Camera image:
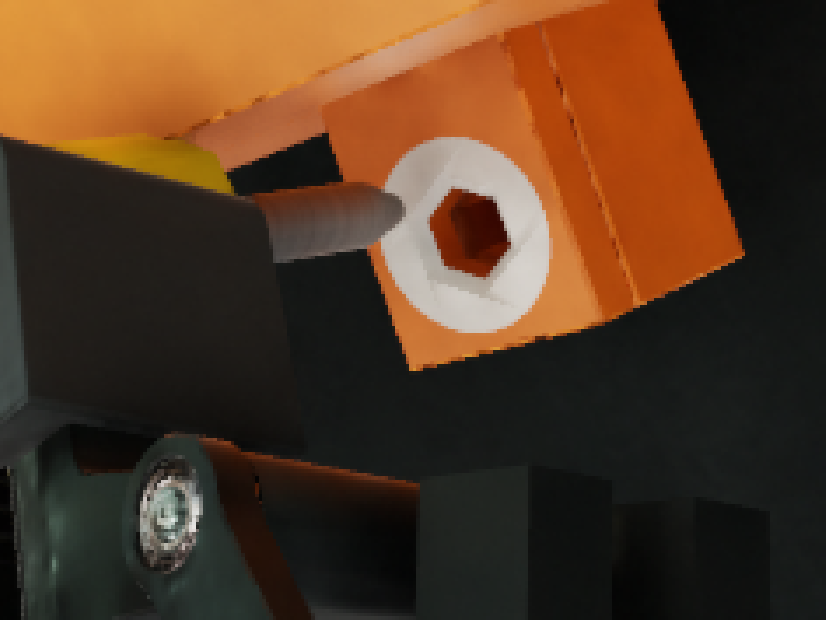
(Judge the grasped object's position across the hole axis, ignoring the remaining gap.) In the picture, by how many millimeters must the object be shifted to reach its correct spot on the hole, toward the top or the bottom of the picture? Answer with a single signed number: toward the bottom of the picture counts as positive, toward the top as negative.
+3.6 mm
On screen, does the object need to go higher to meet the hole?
No
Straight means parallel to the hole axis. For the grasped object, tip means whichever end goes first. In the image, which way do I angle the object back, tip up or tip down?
Tip up
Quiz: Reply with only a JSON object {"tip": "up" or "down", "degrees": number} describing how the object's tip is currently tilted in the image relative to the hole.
{"tip": "down", "degrees": 8}
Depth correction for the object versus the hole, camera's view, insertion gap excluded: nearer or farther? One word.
nearer
